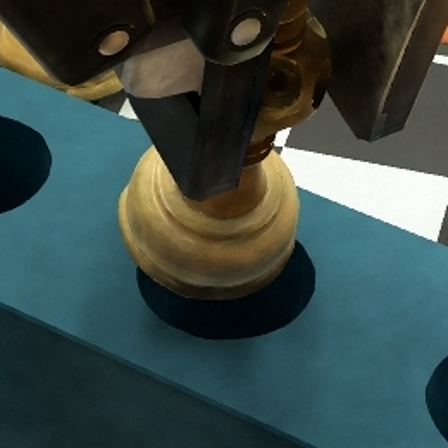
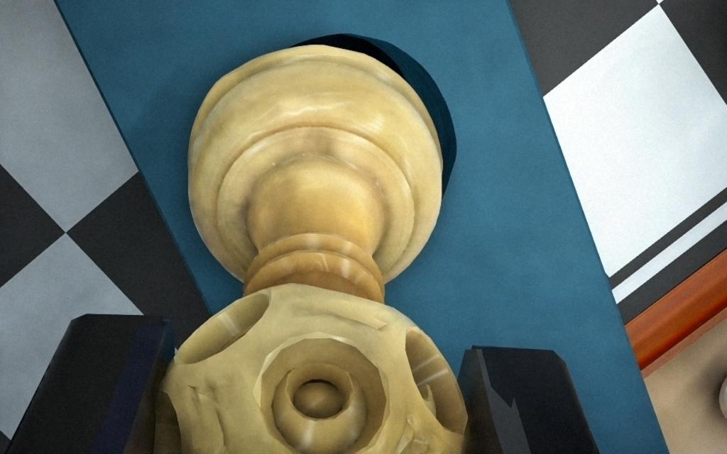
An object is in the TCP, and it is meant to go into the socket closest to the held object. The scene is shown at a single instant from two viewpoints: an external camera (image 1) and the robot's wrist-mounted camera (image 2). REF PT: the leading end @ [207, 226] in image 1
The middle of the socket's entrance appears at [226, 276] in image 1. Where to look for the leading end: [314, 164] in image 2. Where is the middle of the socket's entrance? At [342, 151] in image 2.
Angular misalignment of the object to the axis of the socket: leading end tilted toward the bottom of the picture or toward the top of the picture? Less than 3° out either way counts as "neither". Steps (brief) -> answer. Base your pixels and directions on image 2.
Leading end at [314, 164]
30 mm back along its center line: [309, 327]
If it were straight, that would be at [322, 224]
The difference has a component of 107.6 px toward the bottom of the picture
At about 11.95 px/mm, that's 107.6 / 11.95 = 9.0 mm
Its tail end leans asin(9.0 / 30) = 17° that way, so its leading end points toward the top of the picture
Answer: up

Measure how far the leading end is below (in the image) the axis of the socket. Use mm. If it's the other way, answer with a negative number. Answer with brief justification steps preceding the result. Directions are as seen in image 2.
Leading end at [314, 164], socket at [342, 151]
Gap along the axis ≈ 12.6 mm
Pushed straight in, it lands at [312, 148]
Its miss has a component of 2.8 px toward the top of the picture
Scale that way ≈ 7.7 px/mm
Offset = 2.8 / 7.7 = 0.4 mm
Answer: -0.4

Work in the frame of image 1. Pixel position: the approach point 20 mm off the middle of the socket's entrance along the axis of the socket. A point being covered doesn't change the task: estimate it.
[228, 182]

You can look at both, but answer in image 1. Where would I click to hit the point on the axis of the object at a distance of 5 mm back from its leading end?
[211, 208]

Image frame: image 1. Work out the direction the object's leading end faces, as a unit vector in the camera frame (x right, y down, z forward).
[-0.20, 0.58, 0.79]

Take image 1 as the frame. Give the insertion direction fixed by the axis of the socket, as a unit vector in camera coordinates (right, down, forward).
[-0.05, 0.78, 0.62]

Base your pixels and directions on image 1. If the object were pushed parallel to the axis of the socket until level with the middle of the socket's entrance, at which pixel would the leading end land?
[206, 284]
